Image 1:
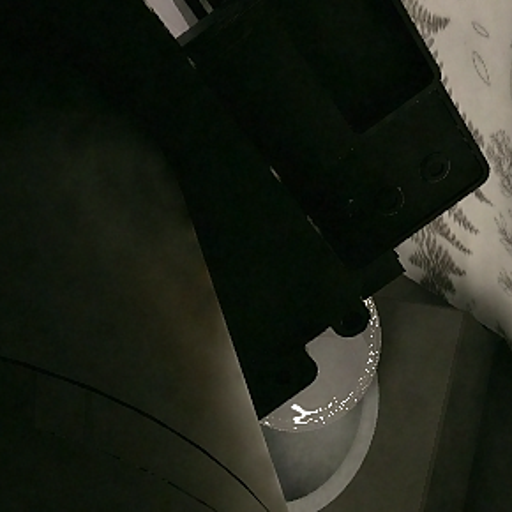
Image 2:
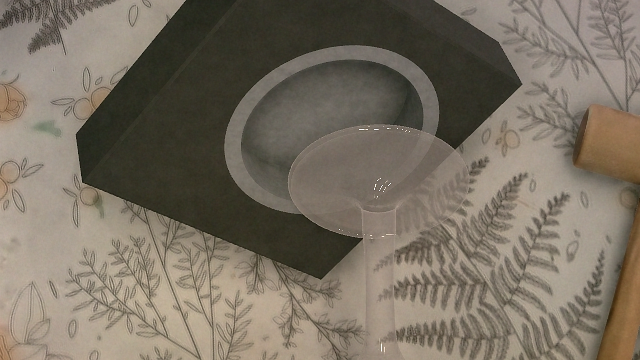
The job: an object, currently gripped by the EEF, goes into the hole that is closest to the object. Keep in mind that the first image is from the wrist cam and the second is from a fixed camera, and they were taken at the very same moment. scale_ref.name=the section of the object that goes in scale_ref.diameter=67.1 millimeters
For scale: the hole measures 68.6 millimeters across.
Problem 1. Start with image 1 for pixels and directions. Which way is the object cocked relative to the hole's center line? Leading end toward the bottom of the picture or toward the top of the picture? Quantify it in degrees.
up, 1°
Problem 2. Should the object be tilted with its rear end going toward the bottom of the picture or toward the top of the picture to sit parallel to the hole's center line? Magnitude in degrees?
up, 1°
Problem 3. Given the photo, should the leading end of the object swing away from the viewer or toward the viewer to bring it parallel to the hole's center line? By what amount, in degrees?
toward, 17°
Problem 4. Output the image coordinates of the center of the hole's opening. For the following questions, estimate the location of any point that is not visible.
(283, 402)
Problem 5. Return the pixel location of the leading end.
(295, 336)
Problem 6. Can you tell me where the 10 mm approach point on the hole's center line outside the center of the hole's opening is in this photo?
(268, 392)
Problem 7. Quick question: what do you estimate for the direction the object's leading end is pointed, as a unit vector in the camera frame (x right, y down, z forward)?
[0.43, 0.53, 0.73]
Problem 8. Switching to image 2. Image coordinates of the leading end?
(378, 181)
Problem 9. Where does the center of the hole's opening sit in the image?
(333, 134)
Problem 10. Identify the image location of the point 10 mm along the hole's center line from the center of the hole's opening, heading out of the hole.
(340, 152)
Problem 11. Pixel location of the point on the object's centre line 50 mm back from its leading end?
(379, 295)
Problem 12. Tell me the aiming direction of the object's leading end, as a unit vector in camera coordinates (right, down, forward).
[0.02, -0.78, 0.62]
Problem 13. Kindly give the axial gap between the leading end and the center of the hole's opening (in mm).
10.3 mm
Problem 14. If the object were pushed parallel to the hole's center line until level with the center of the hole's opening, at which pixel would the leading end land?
(371, 163)
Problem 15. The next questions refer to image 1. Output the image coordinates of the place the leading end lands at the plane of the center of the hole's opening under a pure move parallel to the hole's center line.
(309, 347)
